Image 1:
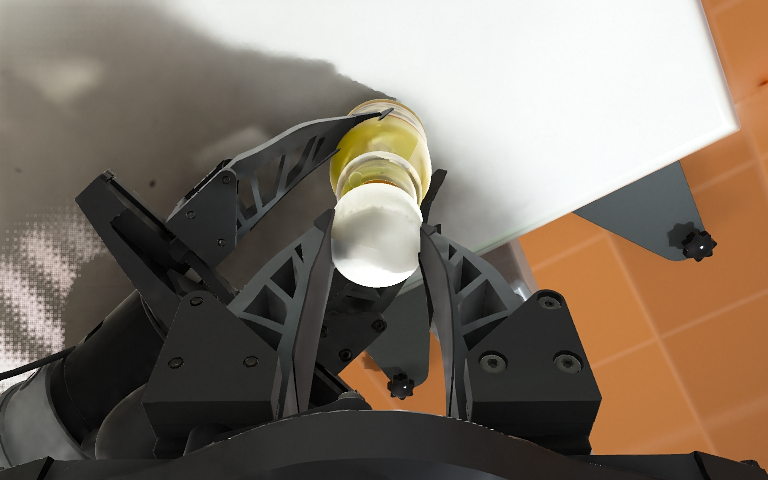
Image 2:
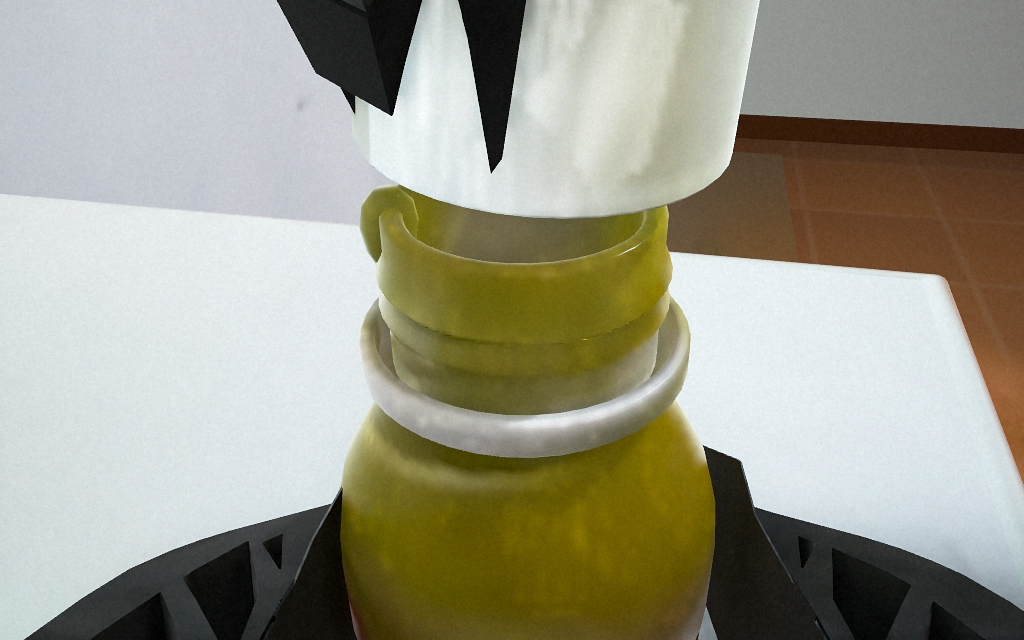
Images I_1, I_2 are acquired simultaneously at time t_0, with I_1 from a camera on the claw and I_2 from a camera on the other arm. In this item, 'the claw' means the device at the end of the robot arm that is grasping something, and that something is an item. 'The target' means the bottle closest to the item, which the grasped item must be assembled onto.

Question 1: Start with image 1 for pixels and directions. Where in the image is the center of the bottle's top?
(376, 208)
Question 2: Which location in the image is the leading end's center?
(377, 224)
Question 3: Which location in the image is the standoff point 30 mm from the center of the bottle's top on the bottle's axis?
(374, 247)
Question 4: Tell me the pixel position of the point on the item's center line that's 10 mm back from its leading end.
(376, 238)
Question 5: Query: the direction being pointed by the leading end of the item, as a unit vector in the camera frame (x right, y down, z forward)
[0.00, -0.50, 0.86]
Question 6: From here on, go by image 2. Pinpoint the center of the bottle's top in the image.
(513, 198)
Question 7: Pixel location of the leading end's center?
(541, 132)
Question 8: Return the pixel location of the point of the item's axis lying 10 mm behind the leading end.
(549, 10)
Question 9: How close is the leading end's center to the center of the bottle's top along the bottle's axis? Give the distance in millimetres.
6.9 mm
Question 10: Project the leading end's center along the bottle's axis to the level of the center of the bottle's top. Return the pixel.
(541, 206)
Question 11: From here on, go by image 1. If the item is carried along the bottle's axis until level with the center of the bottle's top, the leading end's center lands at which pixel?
(377, 215)
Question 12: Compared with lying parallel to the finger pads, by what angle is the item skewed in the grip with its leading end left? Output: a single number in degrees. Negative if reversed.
0
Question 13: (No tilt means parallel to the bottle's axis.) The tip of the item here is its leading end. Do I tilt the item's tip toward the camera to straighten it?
No.
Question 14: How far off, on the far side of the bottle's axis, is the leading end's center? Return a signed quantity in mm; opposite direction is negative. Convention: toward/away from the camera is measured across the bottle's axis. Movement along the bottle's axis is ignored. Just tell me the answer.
3.0
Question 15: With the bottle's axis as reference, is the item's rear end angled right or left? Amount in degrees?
1° right
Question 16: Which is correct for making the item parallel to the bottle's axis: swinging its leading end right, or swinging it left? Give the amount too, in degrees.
1° right
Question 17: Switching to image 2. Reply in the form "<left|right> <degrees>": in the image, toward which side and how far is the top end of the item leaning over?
right 3
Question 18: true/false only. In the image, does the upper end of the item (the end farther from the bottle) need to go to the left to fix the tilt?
true
